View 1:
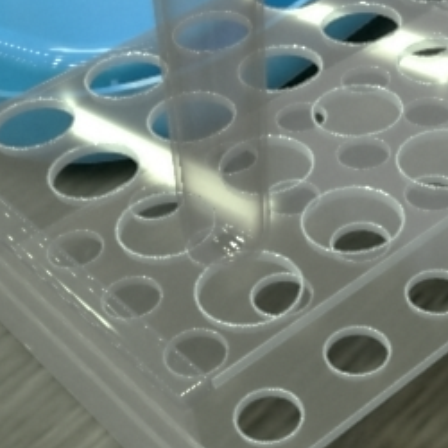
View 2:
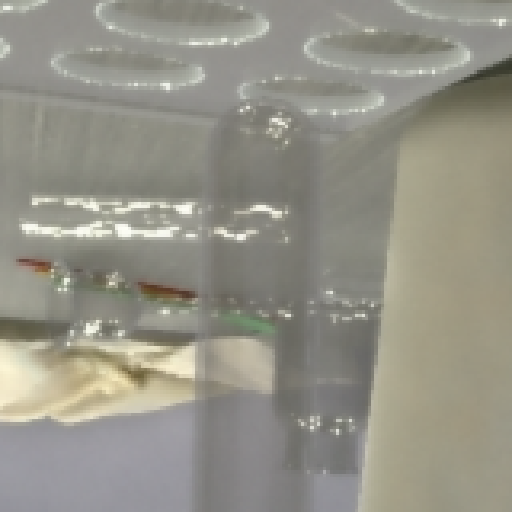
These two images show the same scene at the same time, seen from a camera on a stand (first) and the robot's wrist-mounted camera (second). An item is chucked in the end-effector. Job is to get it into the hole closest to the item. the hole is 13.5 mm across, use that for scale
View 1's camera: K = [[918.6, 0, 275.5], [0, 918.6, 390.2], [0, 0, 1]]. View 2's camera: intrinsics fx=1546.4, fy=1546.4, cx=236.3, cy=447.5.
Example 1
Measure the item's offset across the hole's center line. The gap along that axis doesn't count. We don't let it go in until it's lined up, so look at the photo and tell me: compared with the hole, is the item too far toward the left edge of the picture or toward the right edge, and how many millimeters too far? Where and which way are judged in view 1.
Toward the left edge, 2.2 mm
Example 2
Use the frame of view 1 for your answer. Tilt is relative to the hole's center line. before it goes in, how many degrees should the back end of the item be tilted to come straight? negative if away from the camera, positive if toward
+3°
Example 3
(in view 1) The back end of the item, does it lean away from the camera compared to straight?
Yes
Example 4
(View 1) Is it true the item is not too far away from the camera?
No
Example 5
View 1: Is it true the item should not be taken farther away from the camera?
Yes
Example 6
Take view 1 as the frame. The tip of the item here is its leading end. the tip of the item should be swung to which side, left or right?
right
